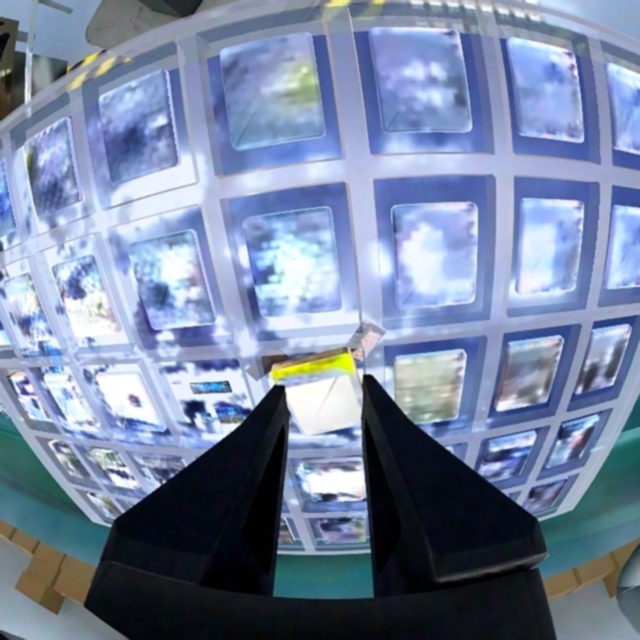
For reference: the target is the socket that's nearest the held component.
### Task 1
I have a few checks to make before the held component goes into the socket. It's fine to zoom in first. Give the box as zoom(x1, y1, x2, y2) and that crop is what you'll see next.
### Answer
zoom(160, 270, 410, 520)
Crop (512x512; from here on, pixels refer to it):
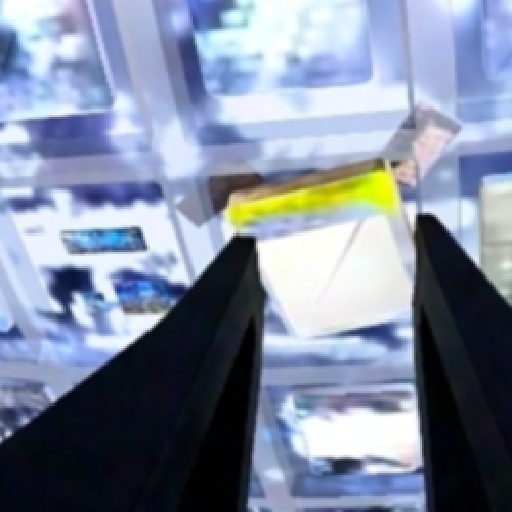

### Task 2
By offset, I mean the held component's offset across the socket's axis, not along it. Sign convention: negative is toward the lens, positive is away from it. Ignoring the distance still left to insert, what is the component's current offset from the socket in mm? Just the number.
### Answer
-8.7

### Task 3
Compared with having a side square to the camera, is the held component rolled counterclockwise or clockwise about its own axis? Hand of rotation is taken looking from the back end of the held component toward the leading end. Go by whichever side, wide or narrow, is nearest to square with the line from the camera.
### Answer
counterclockwise

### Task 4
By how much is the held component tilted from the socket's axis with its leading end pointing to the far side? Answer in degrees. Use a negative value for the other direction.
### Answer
-3

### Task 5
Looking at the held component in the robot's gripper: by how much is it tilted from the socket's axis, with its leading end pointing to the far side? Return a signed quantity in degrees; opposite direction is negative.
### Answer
-3

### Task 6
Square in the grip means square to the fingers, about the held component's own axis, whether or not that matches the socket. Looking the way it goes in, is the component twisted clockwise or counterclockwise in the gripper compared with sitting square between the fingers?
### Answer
It's twisted counterclockwise in the gripper.

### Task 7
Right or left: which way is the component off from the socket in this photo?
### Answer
It's off to the right.

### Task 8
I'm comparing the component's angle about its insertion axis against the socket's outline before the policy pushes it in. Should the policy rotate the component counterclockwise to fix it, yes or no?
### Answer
No.
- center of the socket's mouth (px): (322, 279)
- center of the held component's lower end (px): (336, 246)
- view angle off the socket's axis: 41°
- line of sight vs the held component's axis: 42°
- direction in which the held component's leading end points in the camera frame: [0.03, -0.50, 0.87]
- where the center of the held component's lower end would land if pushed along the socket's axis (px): (336, 241)
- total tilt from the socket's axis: 4°
